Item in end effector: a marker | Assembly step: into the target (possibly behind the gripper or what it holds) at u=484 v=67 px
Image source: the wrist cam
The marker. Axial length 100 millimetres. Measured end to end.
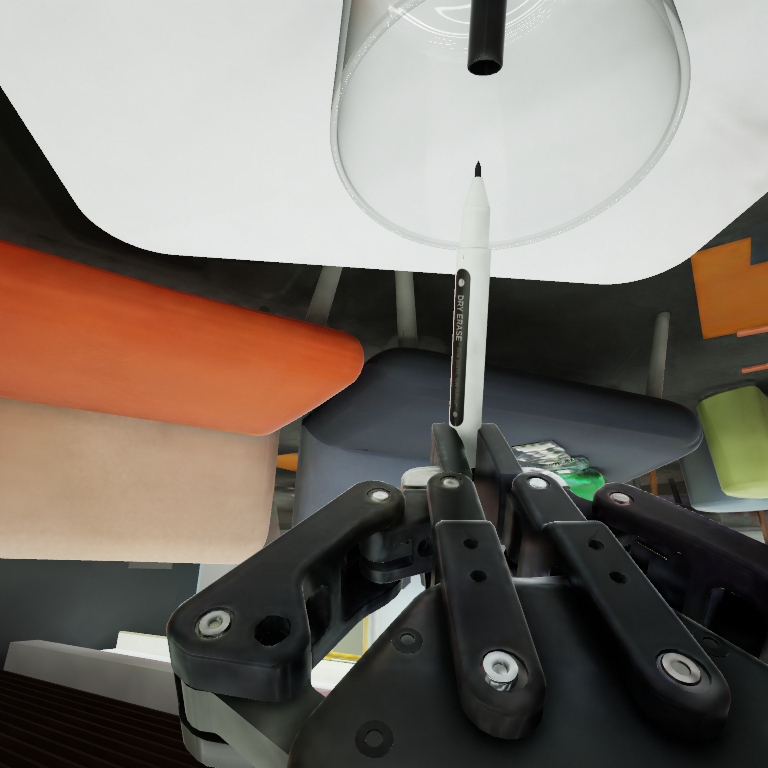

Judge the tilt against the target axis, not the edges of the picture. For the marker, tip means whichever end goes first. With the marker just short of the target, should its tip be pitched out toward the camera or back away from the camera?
Back away from the camera
